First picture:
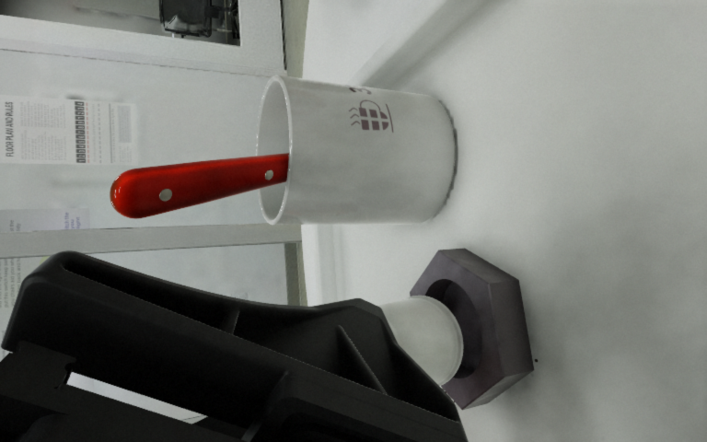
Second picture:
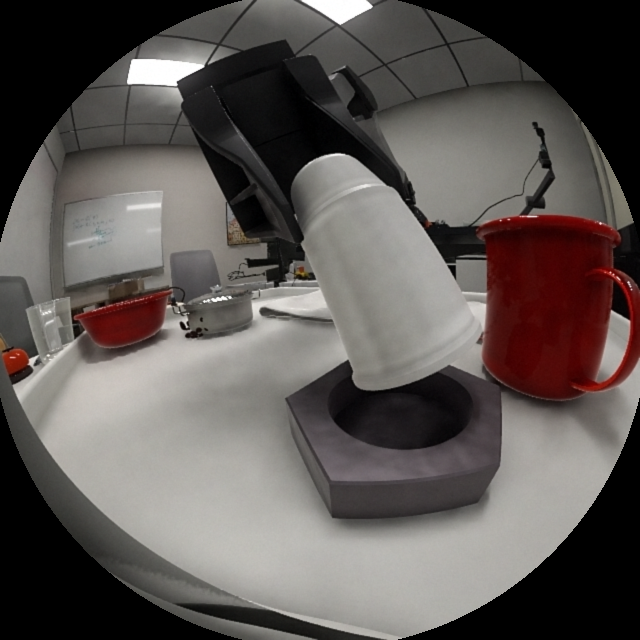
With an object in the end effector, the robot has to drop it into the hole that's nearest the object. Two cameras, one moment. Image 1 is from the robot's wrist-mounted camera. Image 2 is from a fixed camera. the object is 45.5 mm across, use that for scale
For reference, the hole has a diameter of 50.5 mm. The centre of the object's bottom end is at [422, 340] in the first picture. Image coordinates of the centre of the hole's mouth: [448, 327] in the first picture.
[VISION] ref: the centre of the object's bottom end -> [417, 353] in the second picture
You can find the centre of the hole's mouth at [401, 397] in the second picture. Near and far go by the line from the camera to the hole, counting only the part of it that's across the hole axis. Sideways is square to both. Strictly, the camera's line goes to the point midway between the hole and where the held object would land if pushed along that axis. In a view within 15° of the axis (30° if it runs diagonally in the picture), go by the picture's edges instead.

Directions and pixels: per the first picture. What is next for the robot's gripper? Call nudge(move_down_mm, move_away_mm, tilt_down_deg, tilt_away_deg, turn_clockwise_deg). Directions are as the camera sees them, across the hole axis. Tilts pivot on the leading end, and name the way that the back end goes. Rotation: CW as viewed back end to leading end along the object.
nudge(-4.0, -3.7, -1, 26, 0)
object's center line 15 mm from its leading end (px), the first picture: [406, 343]
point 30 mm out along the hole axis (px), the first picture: [398, 336]
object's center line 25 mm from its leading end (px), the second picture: [385, 283]
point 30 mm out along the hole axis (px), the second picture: [405, 309]
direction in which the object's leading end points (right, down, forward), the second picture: [0.43, 0.90, -0.05]
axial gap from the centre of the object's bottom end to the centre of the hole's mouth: 15 mm
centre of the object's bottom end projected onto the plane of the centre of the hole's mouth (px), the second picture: [414, 392]
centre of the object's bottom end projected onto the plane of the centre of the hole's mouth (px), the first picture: [446, 336]
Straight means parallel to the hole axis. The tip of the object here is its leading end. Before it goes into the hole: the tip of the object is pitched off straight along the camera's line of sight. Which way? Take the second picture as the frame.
Toward the lens
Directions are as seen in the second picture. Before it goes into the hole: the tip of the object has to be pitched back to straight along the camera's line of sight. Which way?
Away from the lens
